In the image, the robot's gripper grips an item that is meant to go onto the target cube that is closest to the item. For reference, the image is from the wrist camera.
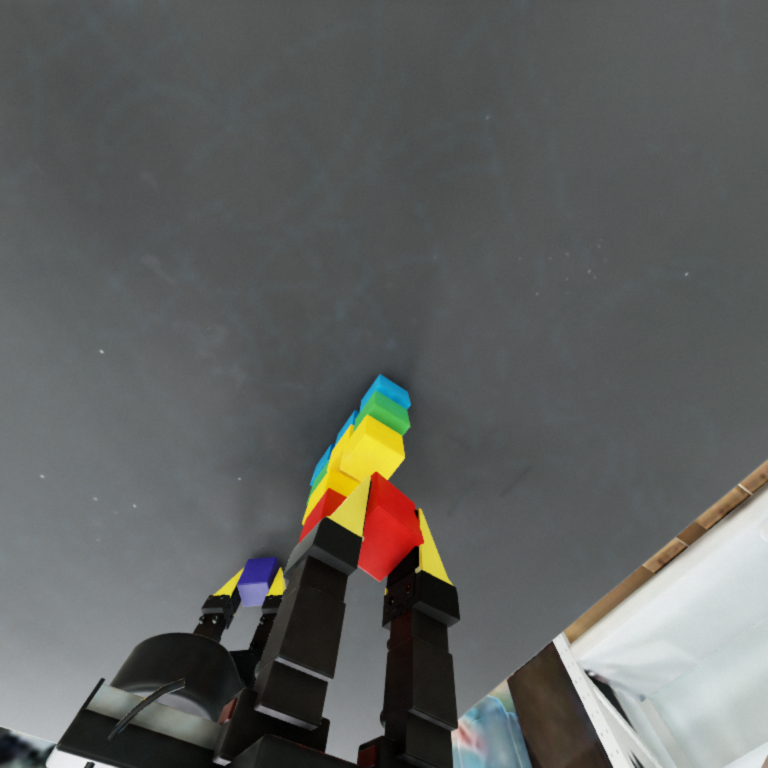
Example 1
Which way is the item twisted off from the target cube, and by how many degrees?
Clockwise, 11°
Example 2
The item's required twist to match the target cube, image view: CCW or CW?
CCW
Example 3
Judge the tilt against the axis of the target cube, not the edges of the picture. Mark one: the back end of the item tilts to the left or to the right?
right
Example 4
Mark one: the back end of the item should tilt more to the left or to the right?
left
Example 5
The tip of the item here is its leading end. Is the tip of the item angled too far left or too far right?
Too far left
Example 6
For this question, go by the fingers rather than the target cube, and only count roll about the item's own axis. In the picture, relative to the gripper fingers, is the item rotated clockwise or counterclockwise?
It's rotated clockwise.
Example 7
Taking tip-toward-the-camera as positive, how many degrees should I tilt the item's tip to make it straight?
3 degrees
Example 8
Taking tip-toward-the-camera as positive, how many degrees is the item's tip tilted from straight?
-3 degrees
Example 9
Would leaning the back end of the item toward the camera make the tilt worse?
Yes
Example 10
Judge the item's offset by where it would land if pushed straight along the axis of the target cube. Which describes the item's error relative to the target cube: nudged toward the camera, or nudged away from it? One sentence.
It's nudged away from the camera.
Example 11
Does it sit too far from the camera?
Yes.
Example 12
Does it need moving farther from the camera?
No.
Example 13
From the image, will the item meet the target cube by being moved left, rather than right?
Yes
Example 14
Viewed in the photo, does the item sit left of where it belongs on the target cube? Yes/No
No
